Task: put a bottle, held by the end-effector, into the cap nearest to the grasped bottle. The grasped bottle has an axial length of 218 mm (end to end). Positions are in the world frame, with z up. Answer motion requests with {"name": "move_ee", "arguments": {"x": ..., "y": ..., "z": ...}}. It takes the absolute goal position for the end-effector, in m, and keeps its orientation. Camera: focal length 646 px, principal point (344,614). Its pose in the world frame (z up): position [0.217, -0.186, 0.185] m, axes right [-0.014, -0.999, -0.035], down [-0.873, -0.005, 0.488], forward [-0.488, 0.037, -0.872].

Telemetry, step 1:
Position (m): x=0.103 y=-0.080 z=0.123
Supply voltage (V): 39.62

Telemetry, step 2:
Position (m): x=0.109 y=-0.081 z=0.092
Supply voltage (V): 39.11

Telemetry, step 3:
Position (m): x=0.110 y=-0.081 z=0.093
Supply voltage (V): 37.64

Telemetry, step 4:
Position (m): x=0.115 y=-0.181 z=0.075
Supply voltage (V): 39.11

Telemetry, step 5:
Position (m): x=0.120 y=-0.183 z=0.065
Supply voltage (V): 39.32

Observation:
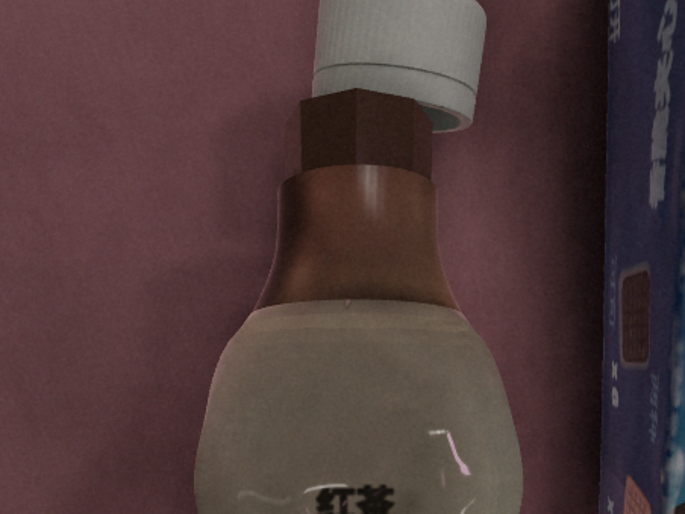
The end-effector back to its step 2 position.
{"name": "move_ee", "arguments": {"x": 0.109, "y": -0.081, "z": 0.092}}

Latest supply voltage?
39.32 V

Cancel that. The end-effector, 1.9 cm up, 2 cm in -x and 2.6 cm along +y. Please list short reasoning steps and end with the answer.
Now at x=0.120 y=-0.183 z=0.065
Move by x=-0.020 y=0.026 z=0.019
x: 0.120 - 0.020 = 0.100
y: -0.183 + 0.026 = -0.157
z: 0.065 + 0.019 = 0.084
Final answer: {"name": "move_ee", "arguments": {"x": 0.100, "y": -0.157, "z": 0.084}}
